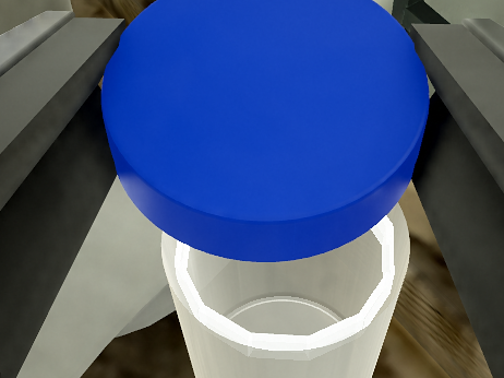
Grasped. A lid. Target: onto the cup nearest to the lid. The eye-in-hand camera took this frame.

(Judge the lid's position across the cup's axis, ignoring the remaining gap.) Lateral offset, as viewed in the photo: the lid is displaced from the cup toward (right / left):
Left

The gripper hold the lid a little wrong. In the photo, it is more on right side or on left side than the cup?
Left side

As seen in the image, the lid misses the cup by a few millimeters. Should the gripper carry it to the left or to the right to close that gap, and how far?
To the right, 3.4 mm

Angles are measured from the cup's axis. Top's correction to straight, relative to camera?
3° away from the camera.

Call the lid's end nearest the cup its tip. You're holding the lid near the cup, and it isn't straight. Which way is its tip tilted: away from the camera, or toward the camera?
away
